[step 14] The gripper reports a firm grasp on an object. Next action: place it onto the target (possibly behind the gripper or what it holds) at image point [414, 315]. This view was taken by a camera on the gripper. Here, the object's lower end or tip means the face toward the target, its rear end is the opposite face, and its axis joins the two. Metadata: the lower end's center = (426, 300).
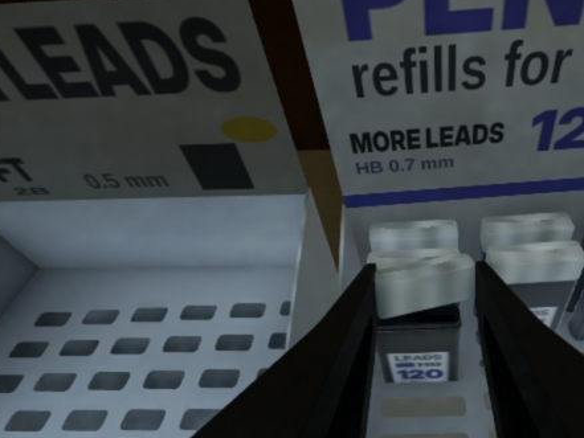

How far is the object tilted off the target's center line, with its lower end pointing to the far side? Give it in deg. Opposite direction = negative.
-23
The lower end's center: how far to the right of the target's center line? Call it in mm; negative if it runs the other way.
4.3
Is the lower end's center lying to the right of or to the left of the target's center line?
right
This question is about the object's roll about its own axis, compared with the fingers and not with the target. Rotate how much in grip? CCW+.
-16°
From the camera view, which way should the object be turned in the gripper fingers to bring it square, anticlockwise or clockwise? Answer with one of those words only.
clockwise
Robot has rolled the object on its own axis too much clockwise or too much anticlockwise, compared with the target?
anticlockwise
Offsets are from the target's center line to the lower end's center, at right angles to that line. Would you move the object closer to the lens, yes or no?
No
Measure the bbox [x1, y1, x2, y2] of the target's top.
[370, 304, 458, 326]
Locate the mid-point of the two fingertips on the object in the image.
(426, 277)
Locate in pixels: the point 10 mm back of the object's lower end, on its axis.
(425, 272)
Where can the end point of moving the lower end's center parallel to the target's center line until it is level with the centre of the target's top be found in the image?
(427, 319)
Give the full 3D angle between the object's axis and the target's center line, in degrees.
23
